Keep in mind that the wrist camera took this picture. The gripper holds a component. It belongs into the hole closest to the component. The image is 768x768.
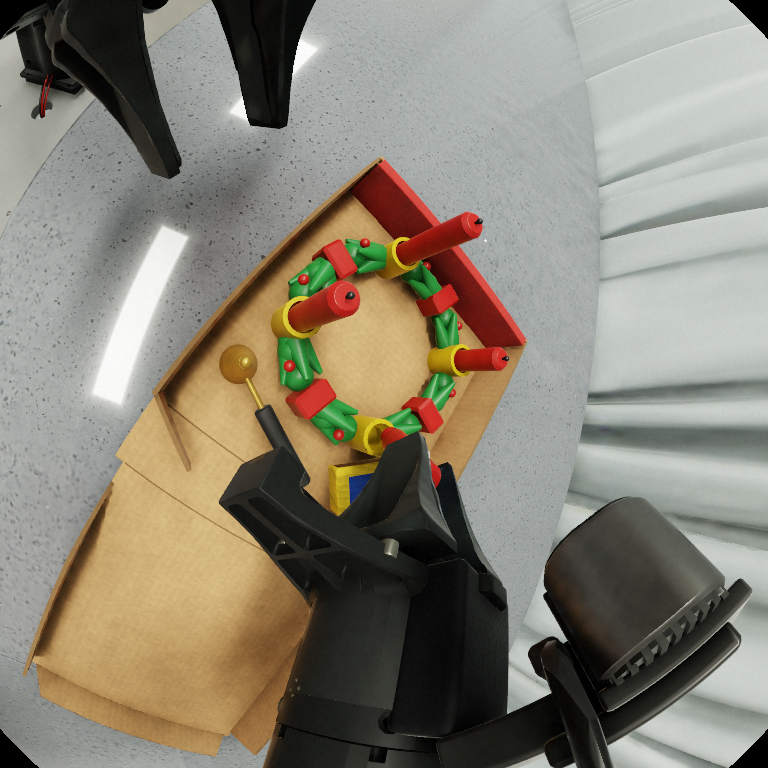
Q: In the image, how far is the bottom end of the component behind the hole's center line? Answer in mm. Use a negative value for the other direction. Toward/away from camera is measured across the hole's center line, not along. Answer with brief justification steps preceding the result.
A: Leading end at (389, 435), hole at (380, 438)
Gap along the axis ≈ 5.3 mm
Pushed straight in, it lands at (384, 434)
Its miss has a component of 3.4 px away from the viewer
Scale that way ≈ 1.33 px/mm
Offset = 3.4 / 1.33 = 2.6 mm
Final answer: 2.6
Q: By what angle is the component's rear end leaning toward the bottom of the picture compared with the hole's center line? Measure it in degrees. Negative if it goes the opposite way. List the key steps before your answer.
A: Leading end at (389, 435)
10 mm back along its center line: (394, 441)
If it were straight, that would be at (398, 437)
The difference has a component of 4.7 px toward the bottom of the picture
At about 1.68 px/mm, that's 4.7 / 1.68 = 2.8 mm
Its rear end leans asin(2.8 / 10) = 16° that way, so its leading end points toward the top of the picture
Final answer: 16
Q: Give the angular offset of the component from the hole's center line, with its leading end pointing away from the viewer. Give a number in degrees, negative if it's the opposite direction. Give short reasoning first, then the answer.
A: Leading end at (389, 435)
10 mm back along its center line: (394, 441)
If it were straight, that would be at (398, 437)
The difference has a component of 2.6 px toward the viewer
At about 1.37 px/mm, that's 2.6 / 1.37 = 1.9 mm
Its rear end leans asin(1.9 / 10) = 11° that way, so its leading end points away from the viewer
Final answer: 11
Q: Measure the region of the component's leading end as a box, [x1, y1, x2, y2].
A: [380, 426, 398, 444]
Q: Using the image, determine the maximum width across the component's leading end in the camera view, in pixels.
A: 20
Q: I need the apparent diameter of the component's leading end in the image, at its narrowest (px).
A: 17
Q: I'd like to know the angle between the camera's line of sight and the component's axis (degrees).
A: 28
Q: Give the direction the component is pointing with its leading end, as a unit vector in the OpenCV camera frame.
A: [-0.28, -0.23, 0.93]
